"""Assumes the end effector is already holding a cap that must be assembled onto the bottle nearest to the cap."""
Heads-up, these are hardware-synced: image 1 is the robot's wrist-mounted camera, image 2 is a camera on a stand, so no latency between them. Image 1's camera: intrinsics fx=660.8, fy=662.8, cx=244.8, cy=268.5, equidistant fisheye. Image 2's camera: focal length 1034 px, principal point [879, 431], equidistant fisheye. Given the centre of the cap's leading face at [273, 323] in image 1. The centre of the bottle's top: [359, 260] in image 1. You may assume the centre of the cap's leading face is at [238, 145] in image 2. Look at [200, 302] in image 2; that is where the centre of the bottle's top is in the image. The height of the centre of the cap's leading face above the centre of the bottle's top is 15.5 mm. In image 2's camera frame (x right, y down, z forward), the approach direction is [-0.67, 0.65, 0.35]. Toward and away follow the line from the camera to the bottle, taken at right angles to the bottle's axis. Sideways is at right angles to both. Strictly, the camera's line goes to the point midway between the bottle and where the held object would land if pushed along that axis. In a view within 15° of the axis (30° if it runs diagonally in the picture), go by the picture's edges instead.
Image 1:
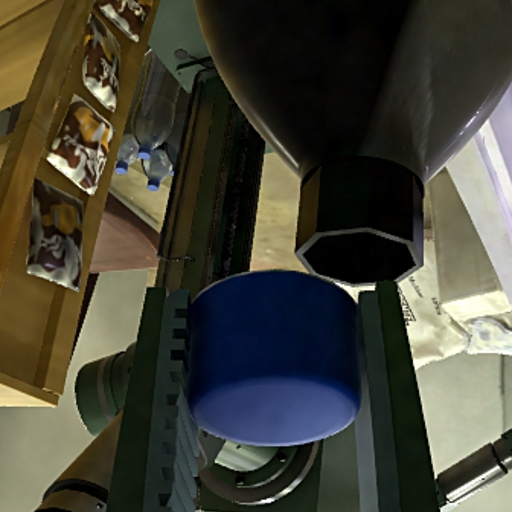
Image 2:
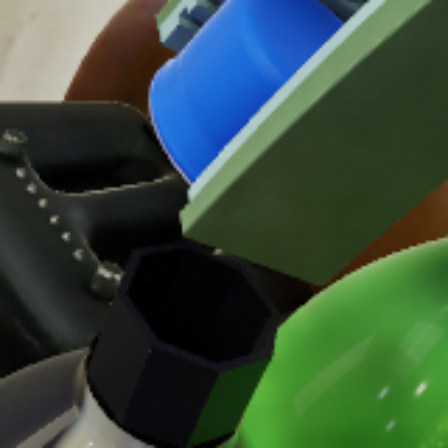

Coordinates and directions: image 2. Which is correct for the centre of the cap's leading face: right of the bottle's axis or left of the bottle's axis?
Left
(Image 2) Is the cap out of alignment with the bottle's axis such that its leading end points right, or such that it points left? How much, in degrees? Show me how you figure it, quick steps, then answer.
Leading end at [238, 145]
10 mm back along its center line: [283, 96]
If it were straight, that would be at [269, 86]
The difference has a component of 16.8 px right
At about 7.08 px/mm, that's 16.8 / 7.08 = 2.4 mm
Its rear end leans asin(2.4 / 10) = 14° that way, so its leading end points left
Answer: Left, 14°
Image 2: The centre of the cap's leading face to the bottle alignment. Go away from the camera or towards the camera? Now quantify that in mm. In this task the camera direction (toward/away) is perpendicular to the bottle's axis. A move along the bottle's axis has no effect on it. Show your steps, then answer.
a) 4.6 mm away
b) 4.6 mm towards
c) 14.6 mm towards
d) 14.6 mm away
Image 2: leading end at [238, 145], bottle at [200, 302]
Image 1: leading end at [273, 323], bottle at [359, 260]
Let g be the gap along the axis, d the offset away from image 2's camera, and s the offset to the right in image 2
s ≈ -5.0 mm
In image 2 it looks 21.1 mm out along the axis: 0.79 g + 0.61 d + 0.01 s = 21.1
In image 1 it looks 12.1 mm out along the axis: 0.89 g - 0.25 d - 0.39 s = 12.1
Solving: g = 15.5 mm, d = 14.6 mm
Answer: c
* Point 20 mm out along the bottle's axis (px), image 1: [354, 358]
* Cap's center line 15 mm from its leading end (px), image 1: [273, 397]
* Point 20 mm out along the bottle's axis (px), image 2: [257, 186]
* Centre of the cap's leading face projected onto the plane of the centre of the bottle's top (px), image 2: [196, 230]
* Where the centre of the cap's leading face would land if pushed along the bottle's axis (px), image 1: [281, 247]
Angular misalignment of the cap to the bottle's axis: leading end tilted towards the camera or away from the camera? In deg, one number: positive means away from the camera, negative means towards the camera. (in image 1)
+12
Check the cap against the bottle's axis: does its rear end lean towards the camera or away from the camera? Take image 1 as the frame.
Towards
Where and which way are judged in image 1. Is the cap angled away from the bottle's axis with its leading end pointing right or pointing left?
Left
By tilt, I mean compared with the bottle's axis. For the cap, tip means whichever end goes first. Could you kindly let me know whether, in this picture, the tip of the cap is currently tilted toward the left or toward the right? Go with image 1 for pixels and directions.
The tip is tilted toward the left.
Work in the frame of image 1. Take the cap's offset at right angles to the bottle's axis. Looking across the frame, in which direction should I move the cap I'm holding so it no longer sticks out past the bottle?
To the right.
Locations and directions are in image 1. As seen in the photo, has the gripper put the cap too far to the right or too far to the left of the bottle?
It has put it too far to the left.
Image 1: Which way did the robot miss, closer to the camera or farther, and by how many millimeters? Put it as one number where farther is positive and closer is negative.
-2.6 mm
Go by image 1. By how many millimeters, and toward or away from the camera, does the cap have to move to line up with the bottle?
2.6 mm away from the camera.
